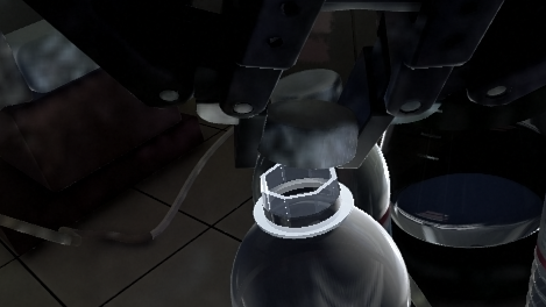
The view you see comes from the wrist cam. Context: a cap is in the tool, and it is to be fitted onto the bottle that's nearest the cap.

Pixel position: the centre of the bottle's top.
[297, 176]
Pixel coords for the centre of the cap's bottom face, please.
[305, 148]
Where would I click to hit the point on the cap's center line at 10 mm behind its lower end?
[308, 117]
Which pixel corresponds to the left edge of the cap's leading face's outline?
[256, 147]
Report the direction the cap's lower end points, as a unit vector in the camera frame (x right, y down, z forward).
[0.00, 0.84, 0.54]
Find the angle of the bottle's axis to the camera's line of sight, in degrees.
59 deg
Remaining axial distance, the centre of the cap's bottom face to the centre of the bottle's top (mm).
7.1 mm
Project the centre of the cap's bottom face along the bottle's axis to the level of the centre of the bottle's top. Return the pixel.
[308, 168]
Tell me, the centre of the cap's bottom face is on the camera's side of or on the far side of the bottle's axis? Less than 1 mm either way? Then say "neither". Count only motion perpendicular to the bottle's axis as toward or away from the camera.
Far side
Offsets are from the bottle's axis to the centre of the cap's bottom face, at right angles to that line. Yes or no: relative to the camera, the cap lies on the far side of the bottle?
Yes
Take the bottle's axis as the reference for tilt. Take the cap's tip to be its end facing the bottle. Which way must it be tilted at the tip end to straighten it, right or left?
right
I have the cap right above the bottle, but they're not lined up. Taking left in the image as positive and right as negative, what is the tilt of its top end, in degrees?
-14°
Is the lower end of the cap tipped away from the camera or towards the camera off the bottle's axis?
Towards
